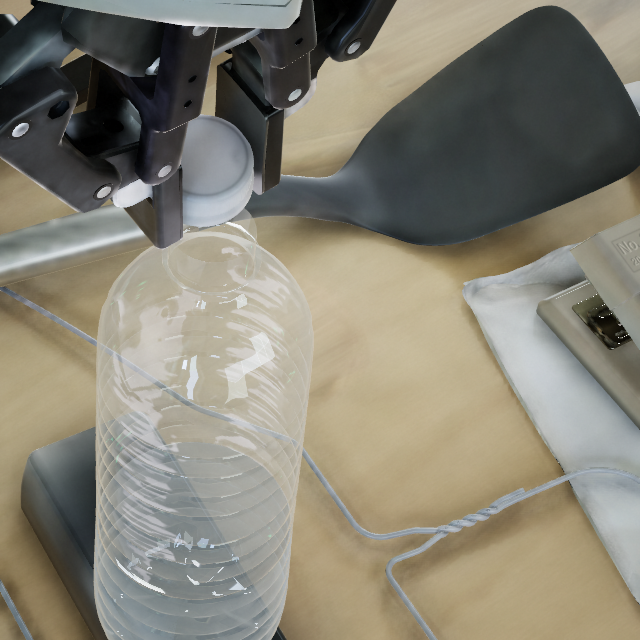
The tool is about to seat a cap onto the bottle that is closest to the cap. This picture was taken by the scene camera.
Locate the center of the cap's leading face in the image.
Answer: (199, 180)
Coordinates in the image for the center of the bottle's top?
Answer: (211, 253)
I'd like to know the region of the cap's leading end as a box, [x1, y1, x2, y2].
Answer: [146, 134, 252, 226]
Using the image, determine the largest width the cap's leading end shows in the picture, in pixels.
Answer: 107
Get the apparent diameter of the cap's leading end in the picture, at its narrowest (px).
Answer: 92
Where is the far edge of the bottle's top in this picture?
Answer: (213, 215)
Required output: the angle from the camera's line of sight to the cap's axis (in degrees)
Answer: 30
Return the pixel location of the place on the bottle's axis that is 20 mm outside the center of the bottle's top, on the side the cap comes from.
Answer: (214, 203)
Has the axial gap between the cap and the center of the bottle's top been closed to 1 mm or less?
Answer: no
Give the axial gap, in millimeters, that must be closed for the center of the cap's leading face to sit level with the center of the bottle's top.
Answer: 28.3 mm
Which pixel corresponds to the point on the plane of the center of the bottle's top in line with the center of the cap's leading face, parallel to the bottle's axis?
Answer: (196, 251)
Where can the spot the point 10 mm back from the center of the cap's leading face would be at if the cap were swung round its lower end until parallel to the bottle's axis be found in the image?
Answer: (201, 153)
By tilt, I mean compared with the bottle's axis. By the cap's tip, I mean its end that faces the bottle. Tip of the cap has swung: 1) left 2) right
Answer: 1
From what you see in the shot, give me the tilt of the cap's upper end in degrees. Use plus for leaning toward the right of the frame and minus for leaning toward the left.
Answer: 2°
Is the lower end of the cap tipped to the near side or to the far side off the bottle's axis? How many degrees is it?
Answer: 13° to the far side
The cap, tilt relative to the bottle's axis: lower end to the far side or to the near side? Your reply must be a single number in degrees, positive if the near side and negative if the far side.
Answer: -13
